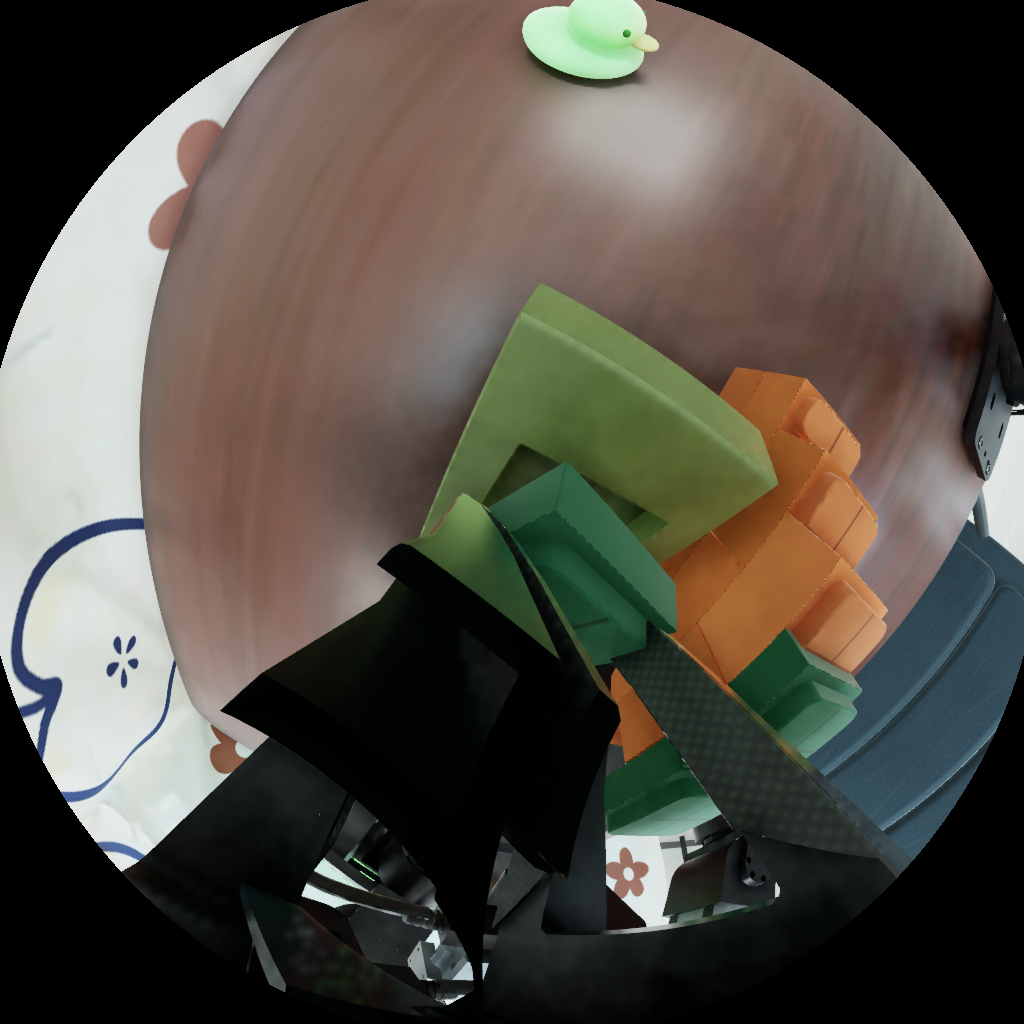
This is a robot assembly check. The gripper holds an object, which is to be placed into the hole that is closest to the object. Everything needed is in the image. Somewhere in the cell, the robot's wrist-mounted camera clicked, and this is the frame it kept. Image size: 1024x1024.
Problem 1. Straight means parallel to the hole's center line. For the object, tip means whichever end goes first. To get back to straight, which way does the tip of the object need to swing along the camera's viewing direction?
Toward the camera
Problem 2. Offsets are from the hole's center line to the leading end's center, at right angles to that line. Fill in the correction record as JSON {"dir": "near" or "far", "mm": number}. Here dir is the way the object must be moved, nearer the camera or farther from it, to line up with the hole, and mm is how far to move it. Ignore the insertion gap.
{"dir": "far", "mm": 10.9}
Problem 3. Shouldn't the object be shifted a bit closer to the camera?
No
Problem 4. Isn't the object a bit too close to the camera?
Yes
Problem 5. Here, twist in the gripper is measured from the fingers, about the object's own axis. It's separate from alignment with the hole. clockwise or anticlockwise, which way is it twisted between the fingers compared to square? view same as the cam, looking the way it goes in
clockwise
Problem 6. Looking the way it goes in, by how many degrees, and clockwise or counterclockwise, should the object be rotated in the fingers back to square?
It should be rotated 9° counterclockwise back to square.
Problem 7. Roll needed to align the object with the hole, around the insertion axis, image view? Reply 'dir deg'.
ccw 20
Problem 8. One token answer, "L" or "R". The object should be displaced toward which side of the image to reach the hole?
L
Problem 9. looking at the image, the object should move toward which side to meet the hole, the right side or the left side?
the left side
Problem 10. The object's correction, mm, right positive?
-0.7 mm
